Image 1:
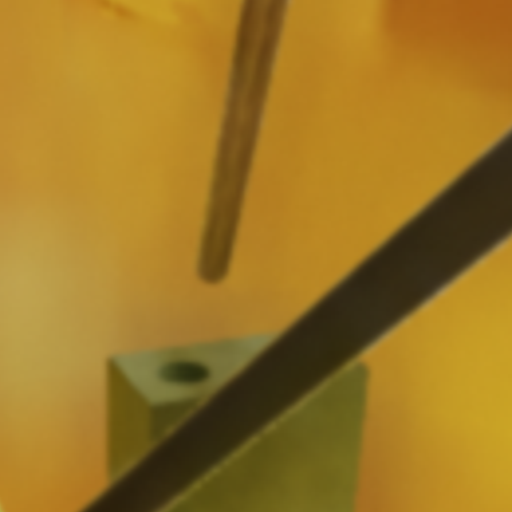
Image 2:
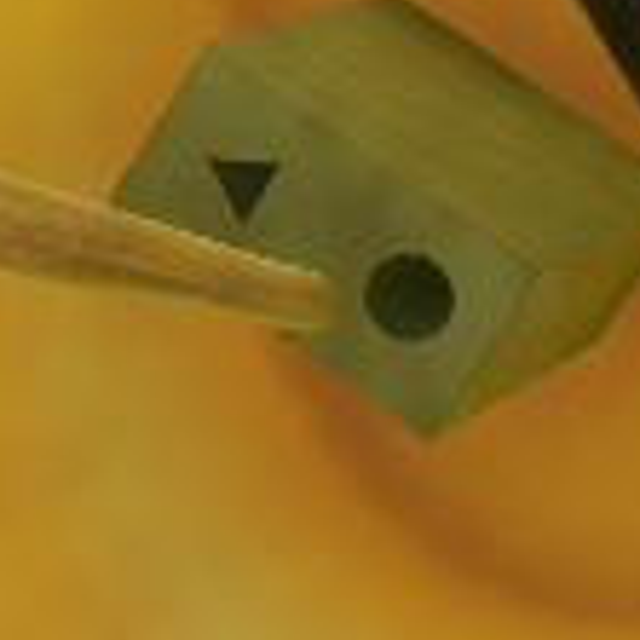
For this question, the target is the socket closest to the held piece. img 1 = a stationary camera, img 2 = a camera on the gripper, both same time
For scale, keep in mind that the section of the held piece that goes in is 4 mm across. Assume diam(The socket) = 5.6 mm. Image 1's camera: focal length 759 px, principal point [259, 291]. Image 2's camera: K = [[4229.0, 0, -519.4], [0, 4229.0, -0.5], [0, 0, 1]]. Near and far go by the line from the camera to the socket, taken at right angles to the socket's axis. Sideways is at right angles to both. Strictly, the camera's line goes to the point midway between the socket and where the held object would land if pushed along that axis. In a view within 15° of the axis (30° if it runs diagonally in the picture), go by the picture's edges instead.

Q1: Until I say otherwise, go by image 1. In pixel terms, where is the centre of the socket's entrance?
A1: [182, 372]
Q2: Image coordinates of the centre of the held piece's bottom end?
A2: [209, 281]
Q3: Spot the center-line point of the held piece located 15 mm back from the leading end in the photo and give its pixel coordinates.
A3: [237, 141]
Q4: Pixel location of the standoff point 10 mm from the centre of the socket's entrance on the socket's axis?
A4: [185, 280]
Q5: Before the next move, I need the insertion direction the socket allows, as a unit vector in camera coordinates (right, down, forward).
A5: [-0.05, 0.95, 0.30]
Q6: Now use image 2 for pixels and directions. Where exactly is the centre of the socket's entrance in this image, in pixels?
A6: [409, 298]
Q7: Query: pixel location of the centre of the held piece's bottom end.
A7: [313, 303]
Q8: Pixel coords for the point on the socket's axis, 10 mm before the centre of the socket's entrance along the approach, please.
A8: [359, 322]
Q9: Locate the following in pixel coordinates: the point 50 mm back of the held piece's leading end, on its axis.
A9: [65, 241]
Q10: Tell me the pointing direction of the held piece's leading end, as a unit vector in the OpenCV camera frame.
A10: [0.42, 0.13, 0.90]
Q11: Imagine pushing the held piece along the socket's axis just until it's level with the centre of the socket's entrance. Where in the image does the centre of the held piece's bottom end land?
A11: [361, 281]
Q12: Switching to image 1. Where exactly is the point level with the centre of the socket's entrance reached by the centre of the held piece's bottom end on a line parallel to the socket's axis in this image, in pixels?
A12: [206, 365]
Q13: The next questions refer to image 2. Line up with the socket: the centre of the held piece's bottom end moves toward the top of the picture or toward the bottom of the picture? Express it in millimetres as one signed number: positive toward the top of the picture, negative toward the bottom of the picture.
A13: -2
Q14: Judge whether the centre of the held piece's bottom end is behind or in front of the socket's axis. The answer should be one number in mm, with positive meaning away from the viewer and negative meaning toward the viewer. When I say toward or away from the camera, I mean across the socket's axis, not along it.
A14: 2
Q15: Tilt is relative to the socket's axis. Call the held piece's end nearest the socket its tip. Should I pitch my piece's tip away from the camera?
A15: No.
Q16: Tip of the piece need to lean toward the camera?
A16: Yes
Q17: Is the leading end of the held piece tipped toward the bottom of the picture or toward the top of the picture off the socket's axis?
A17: down
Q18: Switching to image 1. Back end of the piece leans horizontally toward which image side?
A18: Right
